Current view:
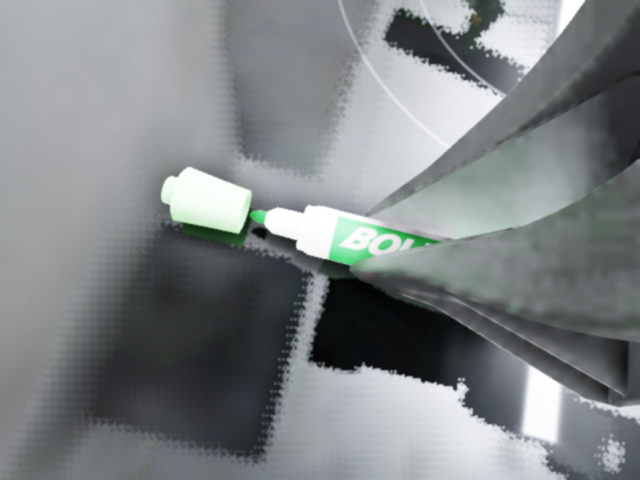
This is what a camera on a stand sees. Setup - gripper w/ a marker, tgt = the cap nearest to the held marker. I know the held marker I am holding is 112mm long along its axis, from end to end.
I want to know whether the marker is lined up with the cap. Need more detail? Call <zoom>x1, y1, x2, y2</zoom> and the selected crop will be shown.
<zoom>230, 160, 340, 270</zoom>
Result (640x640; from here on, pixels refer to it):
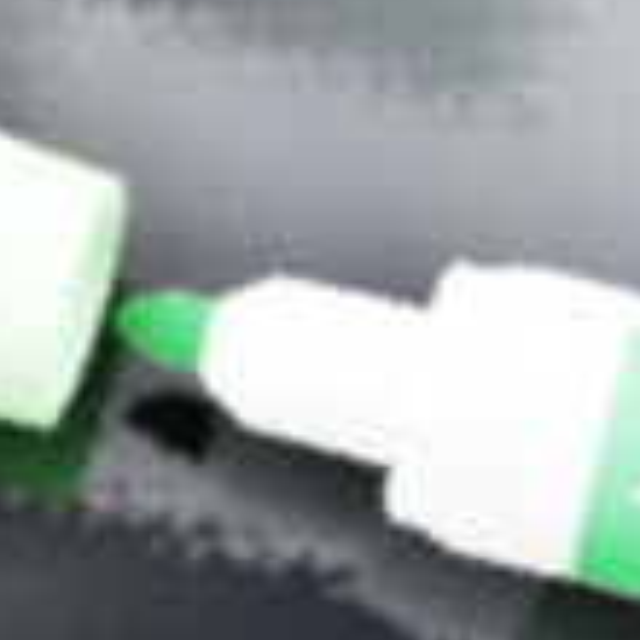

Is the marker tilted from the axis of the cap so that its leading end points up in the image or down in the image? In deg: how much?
Down, 2°

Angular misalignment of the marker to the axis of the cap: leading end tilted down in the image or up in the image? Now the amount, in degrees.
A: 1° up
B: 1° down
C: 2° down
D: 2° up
C

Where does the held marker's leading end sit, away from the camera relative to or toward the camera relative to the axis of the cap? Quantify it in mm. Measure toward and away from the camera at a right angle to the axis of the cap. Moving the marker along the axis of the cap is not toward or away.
Unclear from this view: probably between 9.0 mm toward and 1.0 mm away. I'd look again from closer, or from another side.

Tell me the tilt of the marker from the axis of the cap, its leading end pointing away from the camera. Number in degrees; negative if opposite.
7
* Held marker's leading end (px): [118, 315]
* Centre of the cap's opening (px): [85, 304]
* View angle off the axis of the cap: 82°
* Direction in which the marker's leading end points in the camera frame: [-0.97, -0.25, 0.07]
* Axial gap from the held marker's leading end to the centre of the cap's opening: 2.1 mm
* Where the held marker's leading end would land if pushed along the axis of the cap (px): [84, 304]
